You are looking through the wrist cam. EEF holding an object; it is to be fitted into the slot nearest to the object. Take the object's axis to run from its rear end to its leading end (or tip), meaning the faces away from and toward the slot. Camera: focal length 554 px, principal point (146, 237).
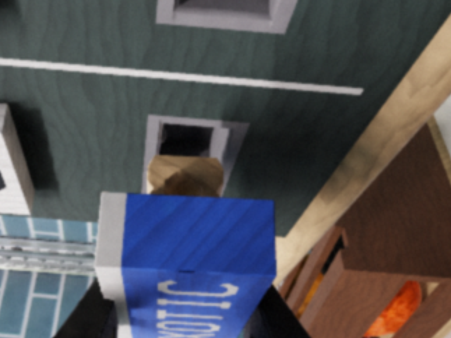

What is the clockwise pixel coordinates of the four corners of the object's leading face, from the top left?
(152, 153), (219, 156), (206, 221), (152, 219)

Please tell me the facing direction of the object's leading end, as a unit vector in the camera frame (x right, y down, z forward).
[0.06, -0.92, 0.38]

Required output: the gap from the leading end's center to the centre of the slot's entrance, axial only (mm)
19

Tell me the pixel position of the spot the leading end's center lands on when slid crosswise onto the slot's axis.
(186, 218)

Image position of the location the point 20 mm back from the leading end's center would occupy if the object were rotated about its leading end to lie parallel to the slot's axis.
(179, 260)

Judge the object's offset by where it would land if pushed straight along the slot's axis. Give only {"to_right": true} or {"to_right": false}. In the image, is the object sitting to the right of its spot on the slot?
{"to_right": false}

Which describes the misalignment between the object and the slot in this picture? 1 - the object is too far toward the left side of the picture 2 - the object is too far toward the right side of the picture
1

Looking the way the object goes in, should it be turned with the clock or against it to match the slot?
With it

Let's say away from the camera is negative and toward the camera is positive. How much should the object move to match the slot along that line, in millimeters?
-18 mm

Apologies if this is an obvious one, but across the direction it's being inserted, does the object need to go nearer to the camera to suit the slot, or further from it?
further

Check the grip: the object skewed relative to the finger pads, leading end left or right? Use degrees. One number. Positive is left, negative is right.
0
